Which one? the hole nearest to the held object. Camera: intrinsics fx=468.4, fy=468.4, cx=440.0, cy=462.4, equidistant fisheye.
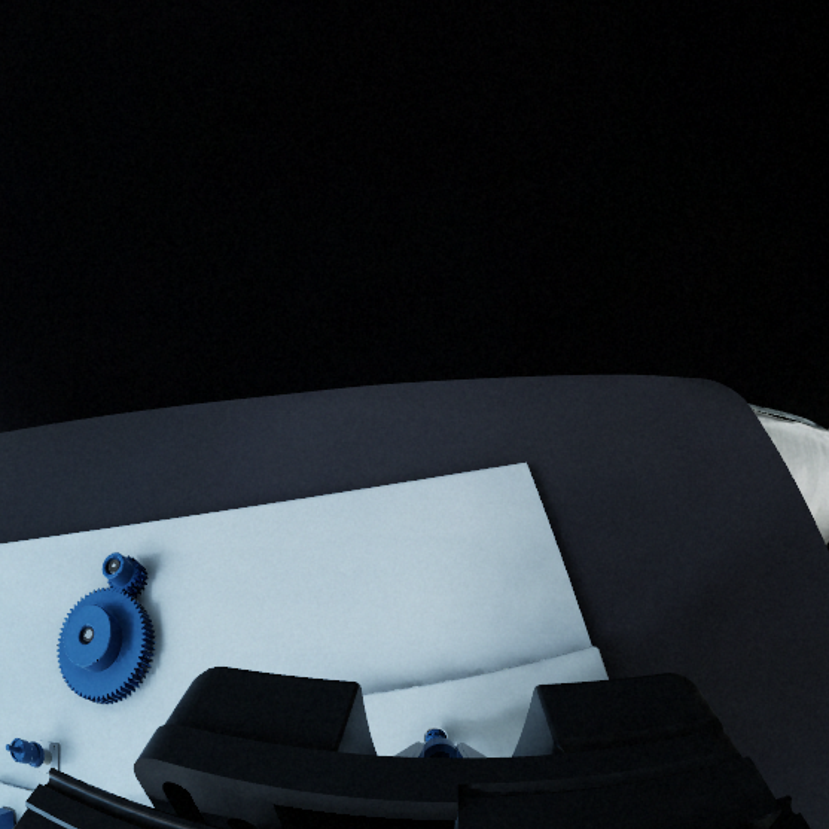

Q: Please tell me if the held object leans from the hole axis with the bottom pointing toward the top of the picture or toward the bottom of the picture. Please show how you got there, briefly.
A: Bottom at (436, 737)
20 mm back along its center line: (439, 753)
If it were straight, that would be at (434, 733)
The difference has a component of 19.8 px toward the bottom of the picture
At about 2.78 px/mm, that's 19.8 / 2.78 = 7.1 mm
Its tail end leans asin(7.1 / 20) = 21° that way, so its bottom points toward the top of the picture
Answer: Up
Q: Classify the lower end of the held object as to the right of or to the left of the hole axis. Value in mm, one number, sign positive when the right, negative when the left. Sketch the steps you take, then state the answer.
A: Bottom at (436, 737), hole at (435, 738)
Gap along the axis ≈ 5.5 mm
Pushed straight in, it lands at (436, 738)
Its miss has a component of 0.5 px to the right
Scale that way ≈ 2.57 px/mm
Offset = 0.5 / 2.57 = 0.2 mm
Answer: 0.2
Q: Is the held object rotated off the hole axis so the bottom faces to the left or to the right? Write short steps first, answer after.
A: Bottom at (436, 737)
20 mm back along its center line: (439, 753)
If it were straight, that would be at (434, 733)
The difference has a component of 4.4 px to the right
At about 2.96 px/mm, that's 4.4 / 2.96 = 1.5 mm
Its tail end leans asin(1.5 / 20) = 4° that way, so its bottom points to the left
Answer: Left
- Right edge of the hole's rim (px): (447, 738)
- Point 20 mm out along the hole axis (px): (434, 734)
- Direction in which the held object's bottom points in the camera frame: [-0.06, 0.29, 0.95]
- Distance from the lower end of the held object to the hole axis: 0.3 mm
